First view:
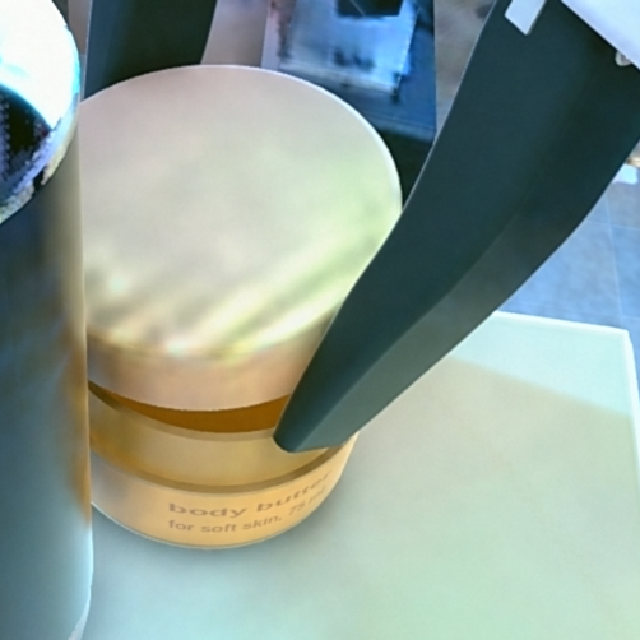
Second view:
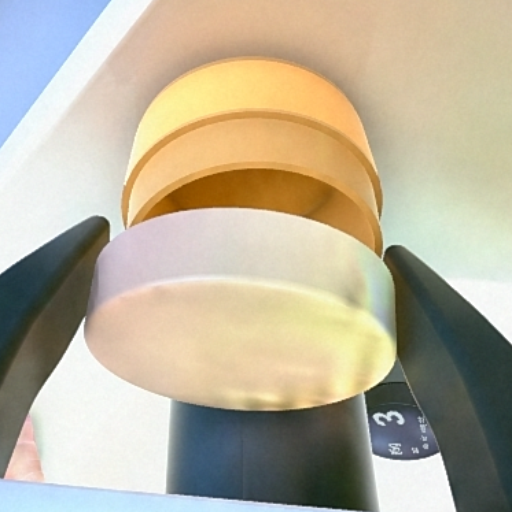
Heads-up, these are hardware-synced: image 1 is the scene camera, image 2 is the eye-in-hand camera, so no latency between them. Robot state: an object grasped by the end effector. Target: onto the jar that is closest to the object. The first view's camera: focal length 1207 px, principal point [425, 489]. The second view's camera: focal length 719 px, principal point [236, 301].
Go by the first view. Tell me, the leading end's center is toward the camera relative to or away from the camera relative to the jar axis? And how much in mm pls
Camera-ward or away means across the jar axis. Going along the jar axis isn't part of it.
away, 2.7 mm

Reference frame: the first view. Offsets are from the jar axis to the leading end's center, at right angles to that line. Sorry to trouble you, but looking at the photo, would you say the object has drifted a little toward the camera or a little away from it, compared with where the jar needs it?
away

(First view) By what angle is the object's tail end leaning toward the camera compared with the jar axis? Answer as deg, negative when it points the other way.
3

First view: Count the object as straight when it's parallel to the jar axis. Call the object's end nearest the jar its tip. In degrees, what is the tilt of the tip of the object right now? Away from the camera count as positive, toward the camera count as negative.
+3°

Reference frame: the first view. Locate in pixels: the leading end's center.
[216, 258]

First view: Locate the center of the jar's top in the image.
[217, 309]

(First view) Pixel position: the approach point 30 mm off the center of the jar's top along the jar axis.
[229, 200]

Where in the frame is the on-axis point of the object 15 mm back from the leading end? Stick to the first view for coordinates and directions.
[206, 204]

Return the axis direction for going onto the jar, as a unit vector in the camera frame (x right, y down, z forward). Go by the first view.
[-0.21, 0.54, 0.81]

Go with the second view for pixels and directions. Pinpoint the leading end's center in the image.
[243, 293]

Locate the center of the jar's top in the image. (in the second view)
[253, 260]

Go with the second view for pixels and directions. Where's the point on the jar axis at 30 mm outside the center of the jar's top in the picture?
[257, 357]

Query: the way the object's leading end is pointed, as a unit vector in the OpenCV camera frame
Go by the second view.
[0.07, -0.88, 0.47]

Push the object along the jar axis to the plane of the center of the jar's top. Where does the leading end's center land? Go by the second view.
[242, 258]

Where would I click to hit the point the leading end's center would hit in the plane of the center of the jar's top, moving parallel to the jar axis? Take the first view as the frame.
[212, 298]

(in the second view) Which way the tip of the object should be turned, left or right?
It should be turned to the left.

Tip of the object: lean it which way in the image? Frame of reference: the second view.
Left
